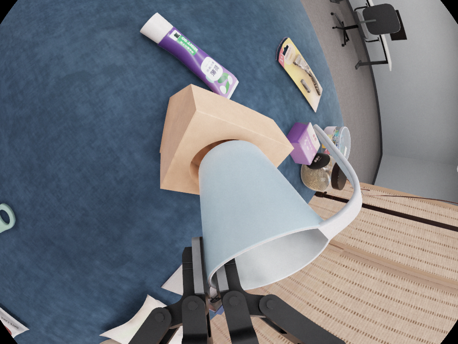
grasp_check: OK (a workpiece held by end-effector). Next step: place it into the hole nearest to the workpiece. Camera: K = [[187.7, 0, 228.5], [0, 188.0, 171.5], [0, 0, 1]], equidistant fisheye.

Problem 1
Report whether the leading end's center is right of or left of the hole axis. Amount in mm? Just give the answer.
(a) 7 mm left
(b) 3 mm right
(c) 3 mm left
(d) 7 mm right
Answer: d
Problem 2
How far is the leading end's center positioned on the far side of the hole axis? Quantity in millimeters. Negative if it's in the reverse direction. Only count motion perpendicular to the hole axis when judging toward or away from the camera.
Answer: -3
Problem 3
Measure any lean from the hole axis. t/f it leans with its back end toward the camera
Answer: true
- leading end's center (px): x=232, y=169
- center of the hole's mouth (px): x=224, y=167
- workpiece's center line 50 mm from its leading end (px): x=248, y=207
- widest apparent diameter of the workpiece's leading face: 67 px
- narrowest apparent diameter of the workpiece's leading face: 52 px
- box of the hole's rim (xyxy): [189, 139, 257, 189]
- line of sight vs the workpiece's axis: 40°
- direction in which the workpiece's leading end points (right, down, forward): [-0.23, -0.60, 0.76]
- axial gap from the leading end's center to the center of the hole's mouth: 8 mm
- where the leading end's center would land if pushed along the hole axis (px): x=230, y=163
